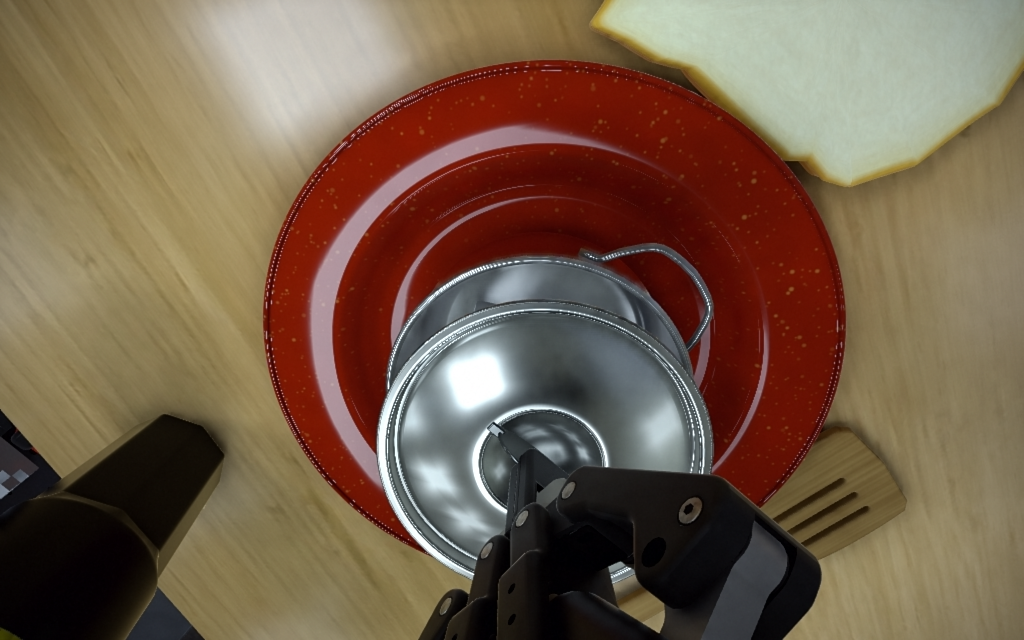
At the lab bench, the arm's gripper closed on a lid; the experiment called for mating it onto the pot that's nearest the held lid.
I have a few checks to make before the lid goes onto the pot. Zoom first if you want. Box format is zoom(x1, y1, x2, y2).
zoom(190, 30, 800, 640)
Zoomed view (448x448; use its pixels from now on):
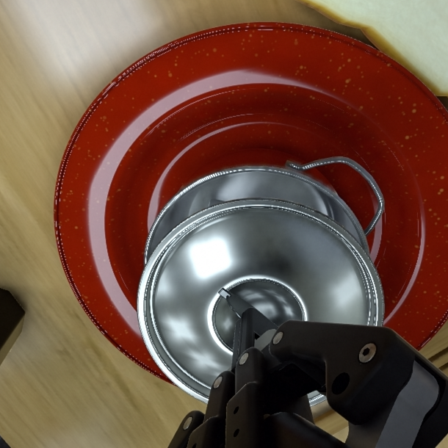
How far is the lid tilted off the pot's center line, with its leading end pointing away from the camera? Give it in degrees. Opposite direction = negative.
6
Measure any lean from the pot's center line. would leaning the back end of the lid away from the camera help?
yes
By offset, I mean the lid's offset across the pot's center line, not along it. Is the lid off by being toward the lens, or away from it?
Away from the lens, 11 mm.
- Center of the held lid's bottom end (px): (258, 310)
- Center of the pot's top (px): (255, 275)
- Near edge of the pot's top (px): (257, 166)
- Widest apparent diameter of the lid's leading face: 222 px
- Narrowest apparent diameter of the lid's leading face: 195 px
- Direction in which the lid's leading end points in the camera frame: [0.05, -0.31, 0.95]
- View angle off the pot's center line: 32°
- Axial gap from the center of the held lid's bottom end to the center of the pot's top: 16 mm
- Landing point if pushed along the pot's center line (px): (258, 291)
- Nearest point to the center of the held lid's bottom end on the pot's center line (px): (254, 293)
